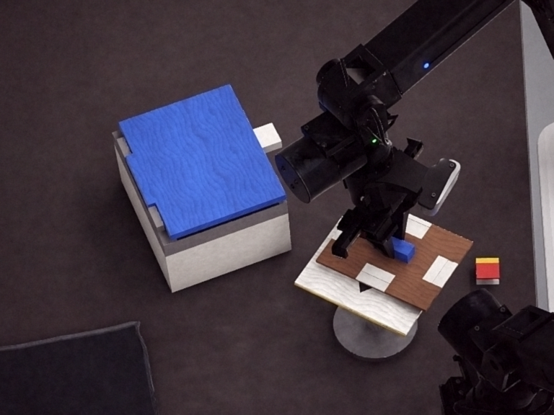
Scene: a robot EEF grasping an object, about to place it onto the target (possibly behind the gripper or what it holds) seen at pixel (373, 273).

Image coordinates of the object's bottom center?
[394, 253]
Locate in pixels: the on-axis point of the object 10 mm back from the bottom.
[394, 247]
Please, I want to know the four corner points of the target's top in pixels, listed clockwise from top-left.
[342, 214], [453, 264], [405, 334], [294, 282]
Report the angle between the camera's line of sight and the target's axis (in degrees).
34.9°
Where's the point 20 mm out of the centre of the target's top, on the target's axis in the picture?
[373, 262]
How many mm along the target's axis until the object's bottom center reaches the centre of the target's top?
4.2 mm
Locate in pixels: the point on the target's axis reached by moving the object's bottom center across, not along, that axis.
[373, 270]
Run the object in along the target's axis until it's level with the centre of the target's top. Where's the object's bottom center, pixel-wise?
[394, 255]
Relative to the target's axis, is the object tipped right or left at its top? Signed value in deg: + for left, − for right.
1.5
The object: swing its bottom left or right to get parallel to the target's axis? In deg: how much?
left, 1.5°
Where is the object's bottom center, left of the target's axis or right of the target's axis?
right
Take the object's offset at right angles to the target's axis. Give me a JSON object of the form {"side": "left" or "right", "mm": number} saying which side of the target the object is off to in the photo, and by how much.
{"side": "right", "mm": 23.5}
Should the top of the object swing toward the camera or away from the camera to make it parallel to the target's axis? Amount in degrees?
toward, 0.9°
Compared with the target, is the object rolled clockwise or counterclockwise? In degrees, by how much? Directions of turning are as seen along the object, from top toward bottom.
clockwise, 0.7°
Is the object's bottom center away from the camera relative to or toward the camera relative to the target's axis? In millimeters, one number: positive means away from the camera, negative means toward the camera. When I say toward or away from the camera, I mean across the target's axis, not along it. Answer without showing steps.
23.2
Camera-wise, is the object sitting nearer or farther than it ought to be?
farther
